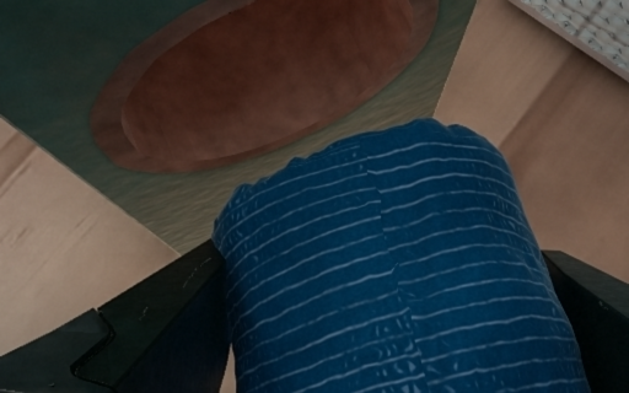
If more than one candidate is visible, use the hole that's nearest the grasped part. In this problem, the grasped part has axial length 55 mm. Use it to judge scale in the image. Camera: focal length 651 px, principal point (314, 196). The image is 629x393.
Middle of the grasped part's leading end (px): (354, 192)
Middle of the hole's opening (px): (273, 83)
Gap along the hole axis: 24 mm
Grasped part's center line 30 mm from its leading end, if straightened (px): (432, 360)
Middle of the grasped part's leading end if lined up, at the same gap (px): (327, 203)
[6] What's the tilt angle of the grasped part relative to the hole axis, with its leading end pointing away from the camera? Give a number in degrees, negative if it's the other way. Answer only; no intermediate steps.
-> 10.4
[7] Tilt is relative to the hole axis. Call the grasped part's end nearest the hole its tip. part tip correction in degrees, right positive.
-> -10.0
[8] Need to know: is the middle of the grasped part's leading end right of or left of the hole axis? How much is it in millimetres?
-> Right, 5 mm
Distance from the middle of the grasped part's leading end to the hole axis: 5 mm
